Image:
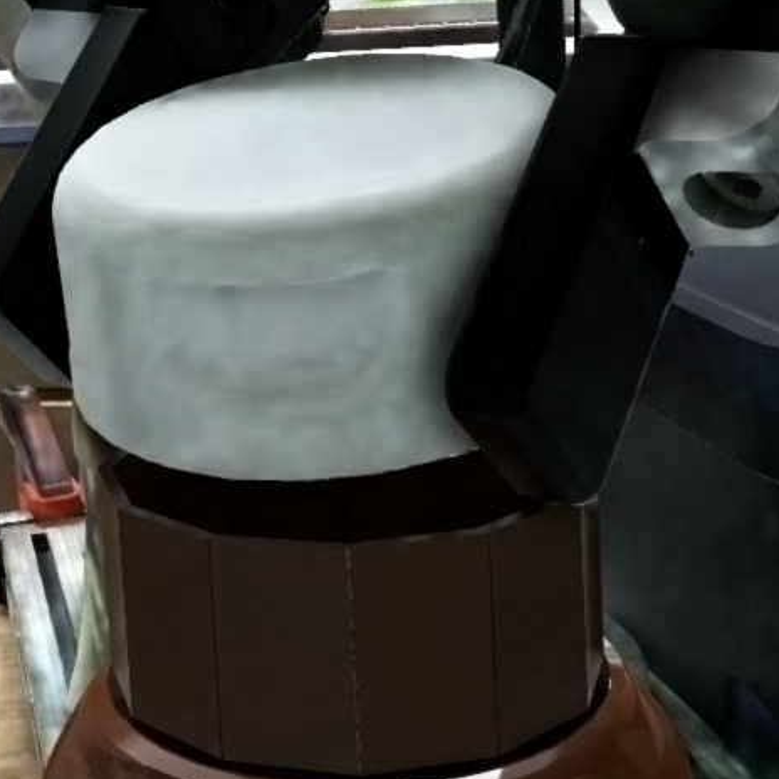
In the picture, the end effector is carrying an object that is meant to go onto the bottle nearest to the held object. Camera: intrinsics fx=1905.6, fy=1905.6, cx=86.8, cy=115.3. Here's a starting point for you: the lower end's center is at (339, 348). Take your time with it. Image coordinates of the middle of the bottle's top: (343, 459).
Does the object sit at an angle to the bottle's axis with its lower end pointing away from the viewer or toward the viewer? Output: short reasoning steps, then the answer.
If it were straight, the object would be seen about 75° from end-on
It's seen about 65° from end-on
Its tail end leans 75 - 65 = 10° toward the viewer, so its lower end points away from the viewer
Answer: away

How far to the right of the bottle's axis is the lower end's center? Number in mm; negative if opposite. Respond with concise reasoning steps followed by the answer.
Lower end at (339, 348), bottle at (343, 459)
Gap along the axis ≈ 8.9 mm
Pushed straight on, it lands at (345, 433)
Its miss has a component of 3.4 px to the right
Scale that way ≈ 10.18 px/mm
Offset = 3.4 / 10.18 = 0.3 mm
Answer: +0.3

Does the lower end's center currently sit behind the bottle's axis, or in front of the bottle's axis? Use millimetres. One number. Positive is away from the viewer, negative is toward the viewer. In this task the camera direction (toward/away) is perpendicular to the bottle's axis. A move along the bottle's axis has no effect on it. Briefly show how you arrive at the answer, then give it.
Lower end at (339, 348), bottle at (343, 459)
Gap along the axis ≈ 8.9 mm
Pushed straight on, it lands at (345, 433)
Its miss has a component of 25.6 px away from the viewer
Scale that way ≈ 3.08 px/mm
Offset = 25.6 / 3.08 = 8.3 mm
Answer: +8.3

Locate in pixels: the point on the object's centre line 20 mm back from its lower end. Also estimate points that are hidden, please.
(311, 162)

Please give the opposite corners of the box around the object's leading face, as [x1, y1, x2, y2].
[75, 241, 617, 484]

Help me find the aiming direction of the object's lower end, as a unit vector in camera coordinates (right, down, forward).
[0.18, 0.94, 0.29]

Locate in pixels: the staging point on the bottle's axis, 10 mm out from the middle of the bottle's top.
(337, 359)

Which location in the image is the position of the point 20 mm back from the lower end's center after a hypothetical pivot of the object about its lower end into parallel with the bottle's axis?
(328, 151)
